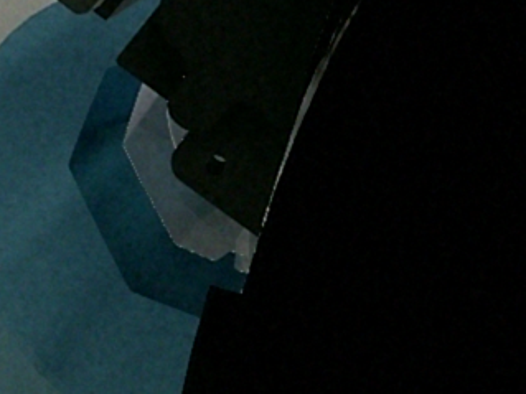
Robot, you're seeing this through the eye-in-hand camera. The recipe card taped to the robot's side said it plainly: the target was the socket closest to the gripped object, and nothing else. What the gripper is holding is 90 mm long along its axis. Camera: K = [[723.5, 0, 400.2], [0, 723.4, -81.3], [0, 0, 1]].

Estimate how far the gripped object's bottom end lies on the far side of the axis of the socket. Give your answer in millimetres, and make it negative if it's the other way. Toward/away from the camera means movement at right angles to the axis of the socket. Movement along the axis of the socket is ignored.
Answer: 4.1
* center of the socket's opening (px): (219, 173)
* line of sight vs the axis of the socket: 45°
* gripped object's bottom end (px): (243, 153)
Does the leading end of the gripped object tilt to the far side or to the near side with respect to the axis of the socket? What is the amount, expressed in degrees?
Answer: 1° to the far side
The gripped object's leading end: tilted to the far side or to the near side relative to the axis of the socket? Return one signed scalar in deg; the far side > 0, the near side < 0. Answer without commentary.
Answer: 1
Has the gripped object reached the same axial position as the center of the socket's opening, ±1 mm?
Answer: no
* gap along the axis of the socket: 6.1 mm
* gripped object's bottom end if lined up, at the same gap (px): (233, 160)
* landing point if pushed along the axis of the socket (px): (229, 166)
